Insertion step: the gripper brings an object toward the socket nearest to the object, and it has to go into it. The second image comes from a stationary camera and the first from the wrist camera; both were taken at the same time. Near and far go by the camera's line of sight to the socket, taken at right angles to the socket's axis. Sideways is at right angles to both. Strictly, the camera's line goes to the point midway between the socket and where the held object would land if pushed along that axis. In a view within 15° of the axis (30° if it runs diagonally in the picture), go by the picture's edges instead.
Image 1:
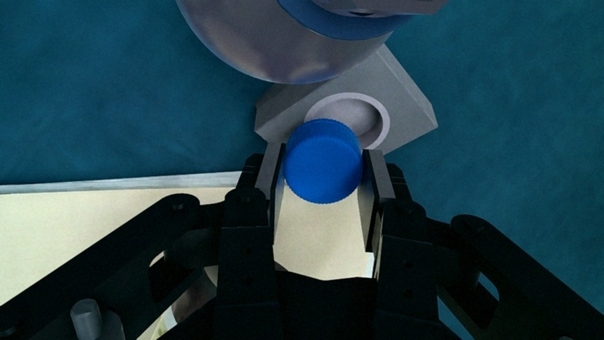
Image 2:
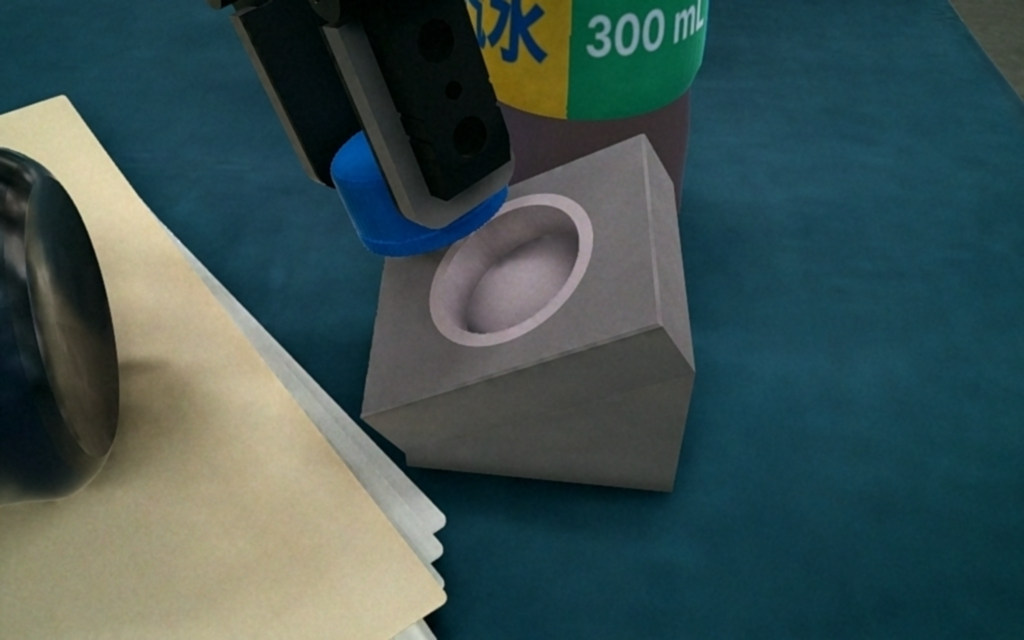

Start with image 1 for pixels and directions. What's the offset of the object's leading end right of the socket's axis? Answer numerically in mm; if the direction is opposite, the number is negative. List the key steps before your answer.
Leading end at (322, 152), socket at (346, 127)
Gap along the axis ≈ 15.0 mm
Pushed straight in, it lands at (322, 128)
Its miss has a component of 24.0 px left
Scale that way ≈ 2.29 px/mm
Offset = 24.0 / 2.29 = 10.5 mm
Answer: -10.5

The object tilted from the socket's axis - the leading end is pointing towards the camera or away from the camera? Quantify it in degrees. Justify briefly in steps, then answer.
If it were straight, the object would be seen about 45° from end-on
It's seen about 28° from end-on
Its back end leans 45 - 28 = 17° towards the camera, so its leading end points away from the camera
Answer: Away, 17°
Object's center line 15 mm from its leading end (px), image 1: (323, 170)
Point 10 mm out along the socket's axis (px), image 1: (347, 143)
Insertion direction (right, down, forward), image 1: [0.02, -0.74, 0.67]
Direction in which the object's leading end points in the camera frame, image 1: [0.04, -0.50, 0.87]
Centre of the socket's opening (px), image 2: (508, 266)
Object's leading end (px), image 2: (434, 211)
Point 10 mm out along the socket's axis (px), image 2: (482, 236)
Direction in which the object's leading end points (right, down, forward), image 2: [0.31, 0.77, 0.56]
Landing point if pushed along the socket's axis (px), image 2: (474, 256)
